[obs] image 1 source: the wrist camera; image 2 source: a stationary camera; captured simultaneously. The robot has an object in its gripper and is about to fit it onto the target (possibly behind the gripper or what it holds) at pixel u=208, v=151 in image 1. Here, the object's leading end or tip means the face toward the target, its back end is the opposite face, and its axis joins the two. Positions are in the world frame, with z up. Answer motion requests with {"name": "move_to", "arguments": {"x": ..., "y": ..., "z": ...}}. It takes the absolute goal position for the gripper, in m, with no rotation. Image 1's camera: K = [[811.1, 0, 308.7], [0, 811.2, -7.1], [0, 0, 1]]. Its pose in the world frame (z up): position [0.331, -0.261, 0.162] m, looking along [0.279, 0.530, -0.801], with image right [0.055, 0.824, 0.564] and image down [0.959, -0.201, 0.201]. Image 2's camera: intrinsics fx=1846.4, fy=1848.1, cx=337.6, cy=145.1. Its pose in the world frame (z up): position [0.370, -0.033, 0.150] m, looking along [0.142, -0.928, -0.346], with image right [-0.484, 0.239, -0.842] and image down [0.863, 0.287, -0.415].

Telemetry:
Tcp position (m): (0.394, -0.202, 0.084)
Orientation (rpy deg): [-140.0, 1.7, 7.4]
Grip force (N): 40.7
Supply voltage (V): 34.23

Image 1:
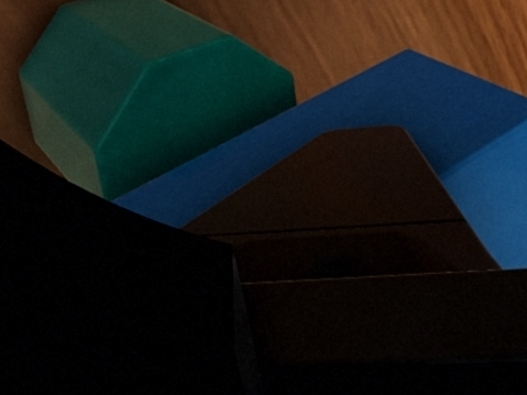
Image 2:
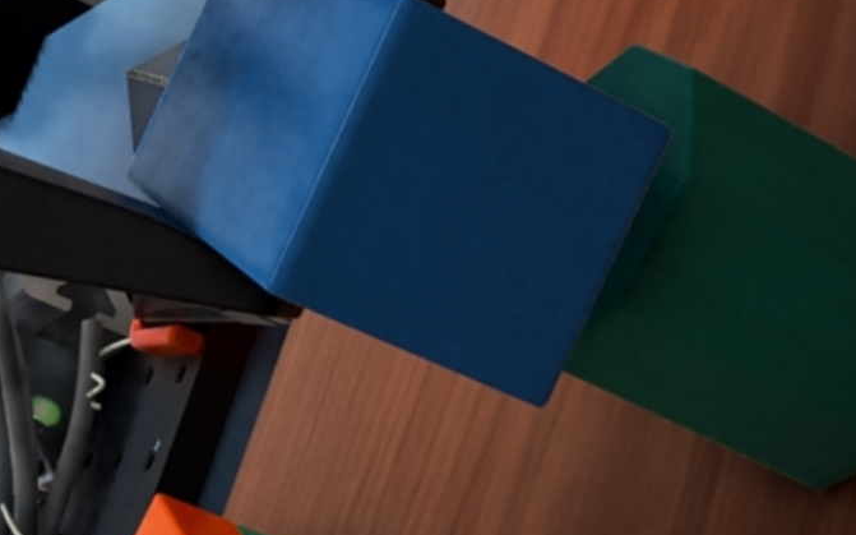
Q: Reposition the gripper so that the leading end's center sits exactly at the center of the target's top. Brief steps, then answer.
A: Now at (0.394, -0.202, 0.084)
Move by (-0.006, -0.005, -0.012)
x: 0.394 - 0.006 = 0.388
y: -0.202 - 0.005 = -0.207
z: 0.084 - 0.012 = 0.072
So: {"name": "move_to", "arguments": {"x": 0.388, "y": -0.207, "z": 0.072}}
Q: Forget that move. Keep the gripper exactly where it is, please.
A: {"name": "move_to", "arguments": {"x": 0.394, "y": -0.202, "z": 0.084}}
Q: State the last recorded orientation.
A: [-140.0, 1.7, 7.4]
